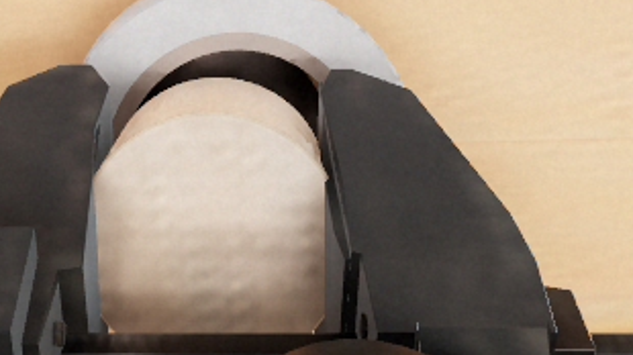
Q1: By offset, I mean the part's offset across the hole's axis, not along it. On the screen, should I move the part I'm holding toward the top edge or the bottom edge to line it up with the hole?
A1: top
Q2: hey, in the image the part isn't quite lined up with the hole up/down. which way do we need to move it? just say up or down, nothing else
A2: up
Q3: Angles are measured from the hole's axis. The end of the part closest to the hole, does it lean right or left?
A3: It leans right.
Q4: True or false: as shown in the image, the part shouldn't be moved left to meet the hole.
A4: True
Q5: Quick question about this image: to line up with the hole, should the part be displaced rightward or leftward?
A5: It should be displaced rightward.
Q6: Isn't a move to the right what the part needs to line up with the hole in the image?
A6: Yes
